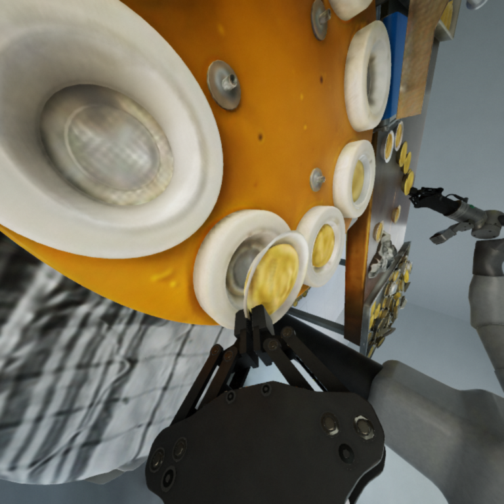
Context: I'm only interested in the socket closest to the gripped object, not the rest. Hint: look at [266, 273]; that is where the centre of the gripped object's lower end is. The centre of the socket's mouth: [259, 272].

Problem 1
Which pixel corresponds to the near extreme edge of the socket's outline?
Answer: [230, 260]
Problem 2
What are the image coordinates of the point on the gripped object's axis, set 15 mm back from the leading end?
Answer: [282, 281]
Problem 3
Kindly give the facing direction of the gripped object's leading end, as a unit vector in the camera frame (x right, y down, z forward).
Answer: [-0.71, -0.30, 0.64]
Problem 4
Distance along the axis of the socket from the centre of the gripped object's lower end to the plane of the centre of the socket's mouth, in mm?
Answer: 12.6 mm
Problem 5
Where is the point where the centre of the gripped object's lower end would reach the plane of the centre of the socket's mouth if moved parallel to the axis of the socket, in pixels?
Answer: [255, 269]
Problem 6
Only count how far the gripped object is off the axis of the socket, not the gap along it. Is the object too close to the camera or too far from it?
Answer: Too close
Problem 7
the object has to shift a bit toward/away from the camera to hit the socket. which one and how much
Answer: away, 6.6 mm
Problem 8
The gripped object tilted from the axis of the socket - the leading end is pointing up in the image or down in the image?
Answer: Up
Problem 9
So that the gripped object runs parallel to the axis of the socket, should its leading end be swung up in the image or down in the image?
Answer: Down
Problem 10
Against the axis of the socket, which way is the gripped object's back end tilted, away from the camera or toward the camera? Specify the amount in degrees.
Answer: Away, 6 degrees
